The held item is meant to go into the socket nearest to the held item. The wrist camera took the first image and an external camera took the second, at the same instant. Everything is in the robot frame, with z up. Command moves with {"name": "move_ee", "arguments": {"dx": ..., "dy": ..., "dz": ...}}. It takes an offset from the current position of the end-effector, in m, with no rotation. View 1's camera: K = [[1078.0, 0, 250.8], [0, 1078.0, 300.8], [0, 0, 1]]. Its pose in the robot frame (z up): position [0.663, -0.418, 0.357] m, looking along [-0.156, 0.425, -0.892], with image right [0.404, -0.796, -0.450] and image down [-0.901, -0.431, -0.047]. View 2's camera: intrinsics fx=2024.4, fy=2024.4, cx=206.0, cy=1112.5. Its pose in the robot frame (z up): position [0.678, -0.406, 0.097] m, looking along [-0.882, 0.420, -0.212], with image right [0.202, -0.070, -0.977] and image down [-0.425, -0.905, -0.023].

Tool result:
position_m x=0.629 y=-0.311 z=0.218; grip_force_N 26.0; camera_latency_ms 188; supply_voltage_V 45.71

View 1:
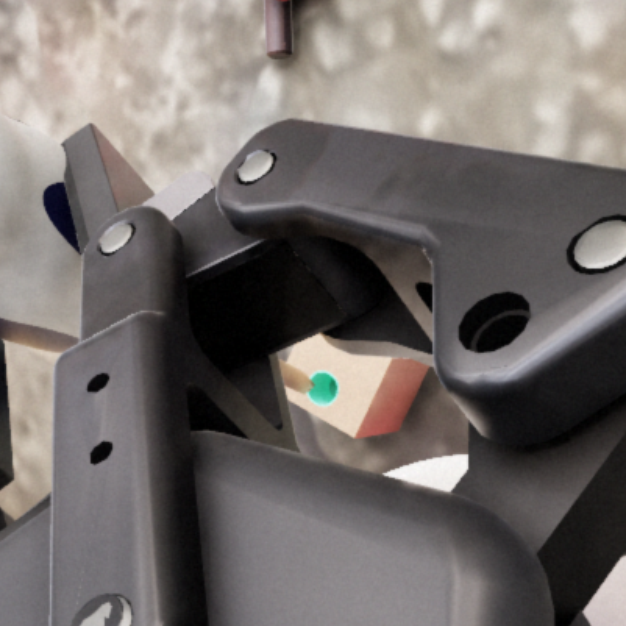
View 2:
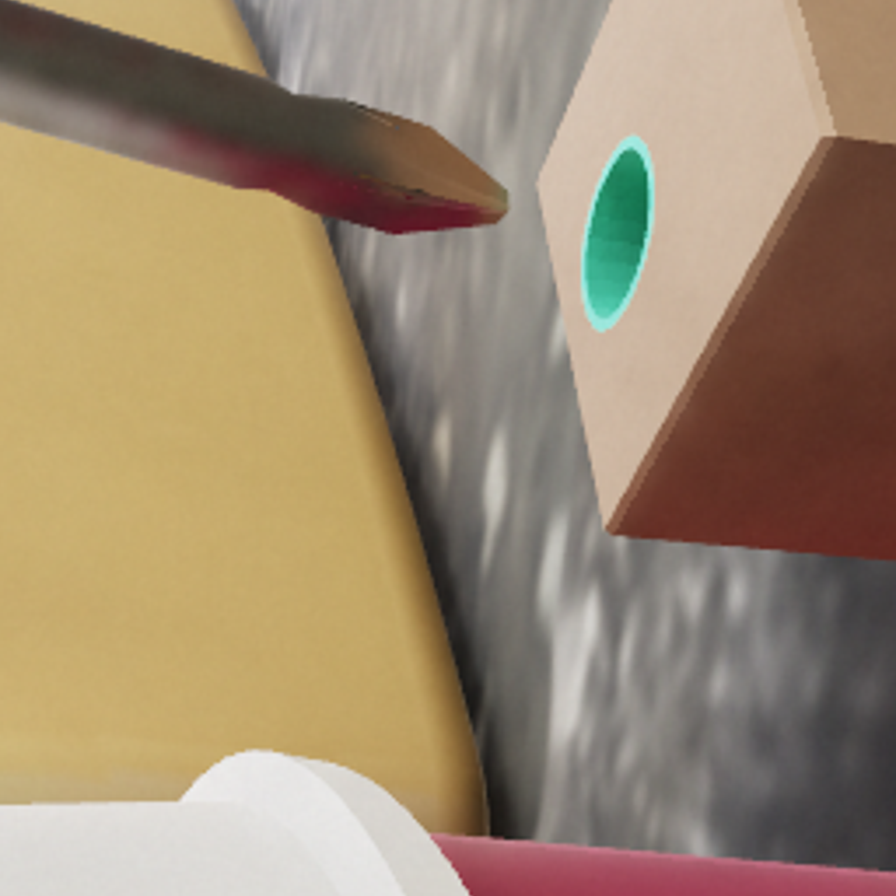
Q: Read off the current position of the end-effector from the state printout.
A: x=0.629 y=-0.311 z=0.218
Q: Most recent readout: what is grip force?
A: 26.0 N
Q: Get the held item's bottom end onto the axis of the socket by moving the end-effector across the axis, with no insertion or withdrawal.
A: {"name": "move_ee", "arguments": {"dx": 0.000, "dy": -0.001, "dz": 0.000}}
